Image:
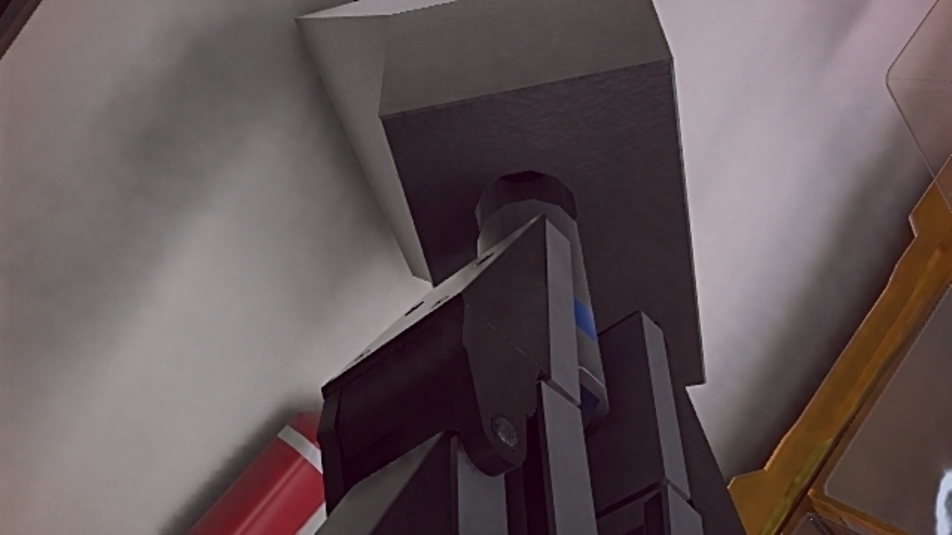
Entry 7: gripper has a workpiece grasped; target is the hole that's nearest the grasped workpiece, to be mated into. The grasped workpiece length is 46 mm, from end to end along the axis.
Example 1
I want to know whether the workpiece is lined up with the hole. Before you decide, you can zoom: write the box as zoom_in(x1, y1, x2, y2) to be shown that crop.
zoom_in(430, 80, 680, 330)
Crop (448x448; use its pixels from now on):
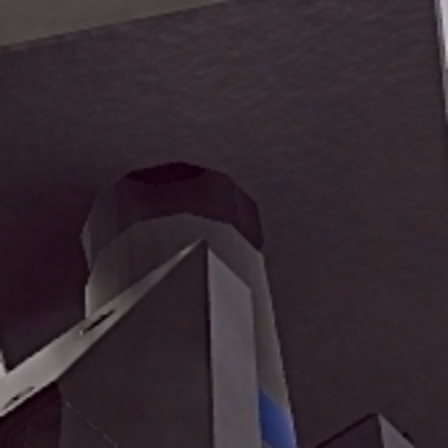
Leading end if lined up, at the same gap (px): (179, 308)
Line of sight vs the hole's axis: 36 deg
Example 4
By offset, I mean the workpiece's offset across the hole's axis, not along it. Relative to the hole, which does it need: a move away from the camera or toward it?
away
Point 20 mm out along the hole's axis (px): (183, 350)
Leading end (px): (177, 290)
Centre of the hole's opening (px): (172, 238)
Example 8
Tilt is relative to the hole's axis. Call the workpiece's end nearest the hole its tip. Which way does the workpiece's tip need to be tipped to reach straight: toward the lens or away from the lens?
Toward the lens, by 3°.
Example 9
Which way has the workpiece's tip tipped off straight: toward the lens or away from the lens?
Away from the lens, by 3°.
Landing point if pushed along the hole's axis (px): (171, 220)
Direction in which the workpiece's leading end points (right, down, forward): [-0.01, -0.58, 0.82]
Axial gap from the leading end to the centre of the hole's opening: 12.9 mm
